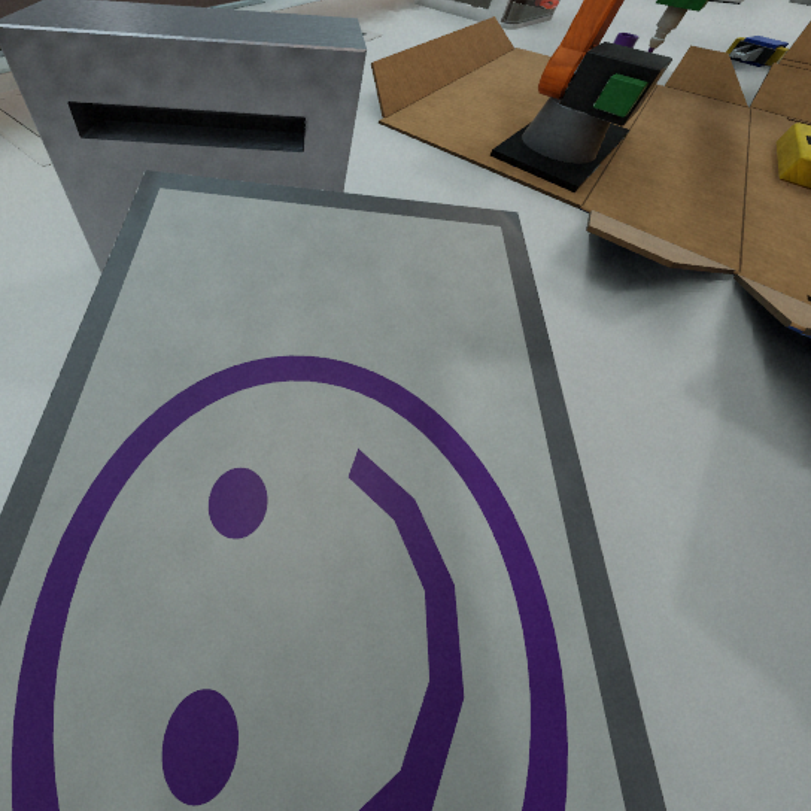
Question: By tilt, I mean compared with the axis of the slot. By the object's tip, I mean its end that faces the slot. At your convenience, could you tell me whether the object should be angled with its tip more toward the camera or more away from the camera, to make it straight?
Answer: Away

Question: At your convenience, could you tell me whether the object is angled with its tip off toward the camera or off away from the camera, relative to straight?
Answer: Toward

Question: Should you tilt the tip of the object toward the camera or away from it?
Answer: away

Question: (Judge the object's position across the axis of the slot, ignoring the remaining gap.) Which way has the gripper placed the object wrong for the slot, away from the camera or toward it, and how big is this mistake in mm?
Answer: Toward the camera, 20.0 mm.

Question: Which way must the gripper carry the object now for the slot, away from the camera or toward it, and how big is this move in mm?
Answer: Away from the camera, 20.0 mm.

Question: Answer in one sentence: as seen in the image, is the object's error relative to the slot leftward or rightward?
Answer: Its error is rightward.

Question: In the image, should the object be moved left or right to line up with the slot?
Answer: Left
